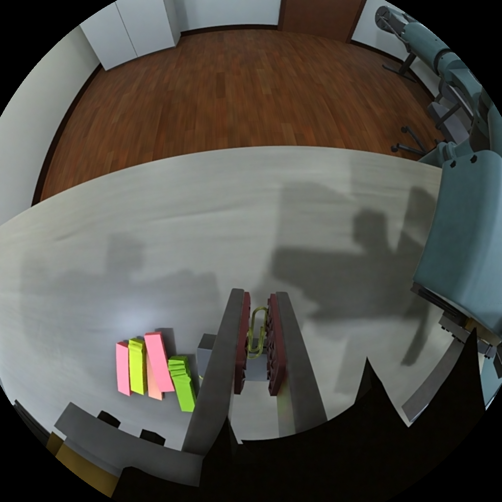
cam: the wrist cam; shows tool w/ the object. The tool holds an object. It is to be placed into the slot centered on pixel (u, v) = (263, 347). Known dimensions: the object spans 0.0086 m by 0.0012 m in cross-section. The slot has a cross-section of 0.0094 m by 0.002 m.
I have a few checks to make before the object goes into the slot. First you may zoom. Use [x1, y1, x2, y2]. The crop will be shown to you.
[210, 300, 310, 400]
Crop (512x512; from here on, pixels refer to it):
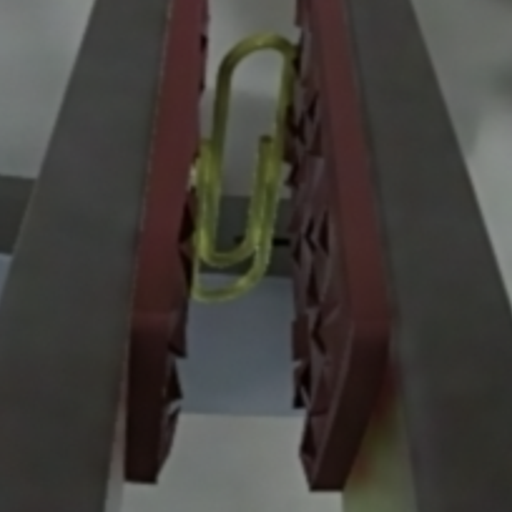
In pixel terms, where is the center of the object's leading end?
(222, 298)
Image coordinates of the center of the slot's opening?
(273, 242)
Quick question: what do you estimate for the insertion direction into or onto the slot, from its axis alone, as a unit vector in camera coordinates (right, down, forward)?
[-0.08, 0.99, 0.08]
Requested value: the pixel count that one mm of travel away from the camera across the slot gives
4.5
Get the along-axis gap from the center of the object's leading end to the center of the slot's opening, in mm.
2.6
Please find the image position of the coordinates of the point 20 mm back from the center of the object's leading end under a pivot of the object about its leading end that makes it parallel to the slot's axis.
(242, 124)
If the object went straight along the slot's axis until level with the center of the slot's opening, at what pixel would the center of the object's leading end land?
(220, 318)
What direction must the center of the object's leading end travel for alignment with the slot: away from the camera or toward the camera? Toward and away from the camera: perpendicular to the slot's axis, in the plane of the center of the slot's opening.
Away
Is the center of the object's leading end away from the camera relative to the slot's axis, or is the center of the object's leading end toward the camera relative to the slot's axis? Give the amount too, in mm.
16.2 mm toward
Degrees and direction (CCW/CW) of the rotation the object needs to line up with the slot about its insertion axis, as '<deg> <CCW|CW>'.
22 CW
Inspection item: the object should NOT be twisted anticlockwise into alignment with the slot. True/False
True
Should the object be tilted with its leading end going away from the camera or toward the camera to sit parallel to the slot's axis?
Toward
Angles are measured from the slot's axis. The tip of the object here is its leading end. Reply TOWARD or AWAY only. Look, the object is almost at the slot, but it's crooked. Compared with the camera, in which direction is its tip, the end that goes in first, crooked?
AWAY
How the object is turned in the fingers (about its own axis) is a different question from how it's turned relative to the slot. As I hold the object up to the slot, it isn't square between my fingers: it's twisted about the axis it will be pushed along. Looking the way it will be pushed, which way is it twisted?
Counterclockwise
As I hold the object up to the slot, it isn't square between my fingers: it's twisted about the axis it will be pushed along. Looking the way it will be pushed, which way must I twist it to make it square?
Clockwise
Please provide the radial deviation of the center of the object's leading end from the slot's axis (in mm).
16.8
